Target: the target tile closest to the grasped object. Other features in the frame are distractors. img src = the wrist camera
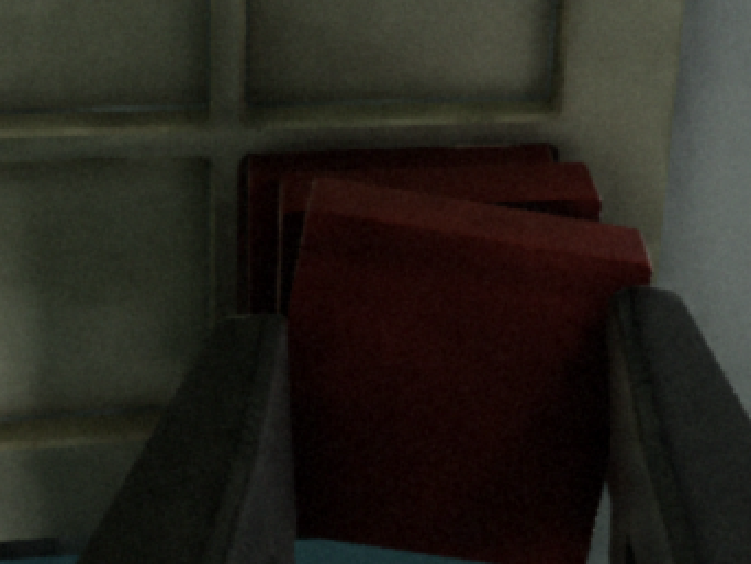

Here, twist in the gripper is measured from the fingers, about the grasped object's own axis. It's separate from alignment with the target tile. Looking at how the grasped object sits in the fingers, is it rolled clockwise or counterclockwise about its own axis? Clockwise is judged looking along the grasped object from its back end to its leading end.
Clockwise

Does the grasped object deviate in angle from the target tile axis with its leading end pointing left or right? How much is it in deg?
6° right

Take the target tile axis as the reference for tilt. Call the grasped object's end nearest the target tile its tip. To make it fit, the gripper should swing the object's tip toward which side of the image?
Left

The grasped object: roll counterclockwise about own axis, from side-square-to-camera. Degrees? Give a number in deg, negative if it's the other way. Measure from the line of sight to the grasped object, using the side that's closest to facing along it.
-12

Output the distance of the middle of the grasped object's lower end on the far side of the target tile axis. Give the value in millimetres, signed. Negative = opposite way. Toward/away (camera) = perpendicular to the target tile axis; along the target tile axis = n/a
-2

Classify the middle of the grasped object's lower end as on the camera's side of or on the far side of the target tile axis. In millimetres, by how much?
2 mm to the camera's side

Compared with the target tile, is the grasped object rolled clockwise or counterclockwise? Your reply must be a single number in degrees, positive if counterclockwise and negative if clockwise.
-8

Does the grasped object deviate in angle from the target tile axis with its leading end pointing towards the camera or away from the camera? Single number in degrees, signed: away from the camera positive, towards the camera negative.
7

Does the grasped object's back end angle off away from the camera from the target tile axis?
No

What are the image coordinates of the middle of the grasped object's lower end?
(448, 354)

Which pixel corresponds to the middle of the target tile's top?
(437, 344)

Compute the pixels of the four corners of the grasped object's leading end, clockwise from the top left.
(314, 173), (643, 228), (576, 526), (256, 478)

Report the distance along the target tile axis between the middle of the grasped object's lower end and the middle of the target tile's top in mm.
4 mm

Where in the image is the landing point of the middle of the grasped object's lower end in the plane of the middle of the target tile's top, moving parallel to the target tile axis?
(441, 319)
